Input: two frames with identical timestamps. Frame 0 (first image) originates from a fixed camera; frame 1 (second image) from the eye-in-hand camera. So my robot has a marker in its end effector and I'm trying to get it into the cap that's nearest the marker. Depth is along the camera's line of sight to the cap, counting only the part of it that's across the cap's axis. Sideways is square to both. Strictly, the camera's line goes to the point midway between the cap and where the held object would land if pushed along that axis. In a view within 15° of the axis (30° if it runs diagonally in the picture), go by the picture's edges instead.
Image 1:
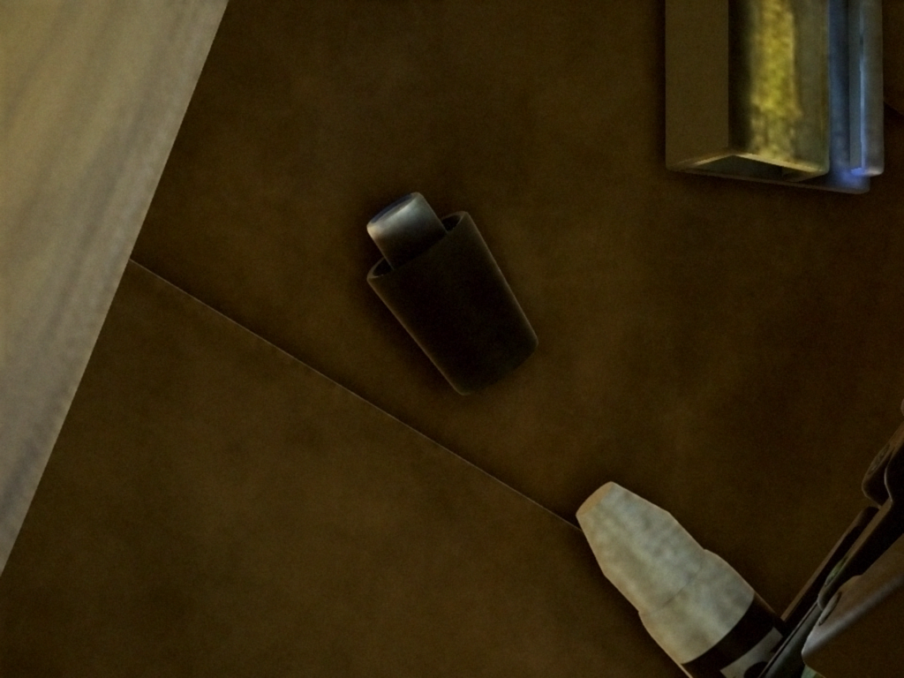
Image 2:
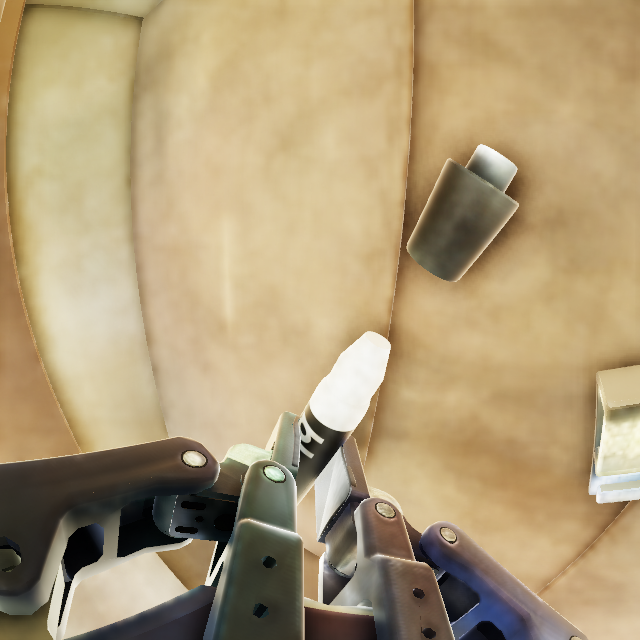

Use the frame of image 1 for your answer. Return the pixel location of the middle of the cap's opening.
(497, 365)
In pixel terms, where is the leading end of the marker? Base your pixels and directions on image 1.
(594, 499)
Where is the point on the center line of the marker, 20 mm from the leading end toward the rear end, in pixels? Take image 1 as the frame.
(678, 587)
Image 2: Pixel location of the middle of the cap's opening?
(433, 261)
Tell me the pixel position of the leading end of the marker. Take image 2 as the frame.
(378, 340)
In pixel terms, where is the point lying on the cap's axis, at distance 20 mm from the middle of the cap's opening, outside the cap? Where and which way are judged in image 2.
(393, 320)
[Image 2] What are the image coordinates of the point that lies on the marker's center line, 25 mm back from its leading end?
(339, 403)
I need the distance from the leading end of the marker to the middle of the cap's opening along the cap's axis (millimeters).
26.6
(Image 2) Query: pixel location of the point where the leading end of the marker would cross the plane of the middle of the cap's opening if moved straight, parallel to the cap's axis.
(430, 262)
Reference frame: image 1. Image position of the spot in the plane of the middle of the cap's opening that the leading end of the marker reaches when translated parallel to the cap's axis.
(503, 364)
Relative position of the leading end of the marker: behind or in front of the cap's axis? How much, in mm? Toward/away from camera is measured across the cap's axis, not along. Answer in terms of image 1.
1.7 mm in front
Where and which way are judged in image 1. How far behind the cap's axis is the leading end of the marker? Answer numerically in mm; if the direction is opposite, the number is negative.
-1.7
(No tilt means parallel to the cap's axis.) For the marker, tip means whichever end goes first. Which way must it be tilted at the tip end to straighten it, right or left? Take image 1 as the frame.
right
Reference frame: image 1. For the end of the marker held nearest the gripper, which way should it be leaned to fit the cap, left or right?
left
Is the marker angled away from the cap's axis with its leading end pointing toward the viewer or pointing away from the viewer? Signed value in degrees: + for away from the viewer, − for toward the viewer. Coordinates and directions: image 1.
5
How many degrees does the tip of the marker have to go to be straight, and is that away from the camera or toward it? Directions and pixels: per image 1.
5°, toward the camera
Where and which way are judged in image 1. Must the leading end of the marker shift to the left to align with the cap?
yes
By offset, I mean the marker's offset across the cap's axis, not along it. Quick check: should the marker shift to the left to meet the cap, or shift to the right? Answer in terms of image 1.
It should shift to the left.
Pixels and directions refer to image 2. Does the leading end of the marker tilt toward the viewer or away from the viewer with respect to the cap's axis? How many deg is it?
10 degrees away
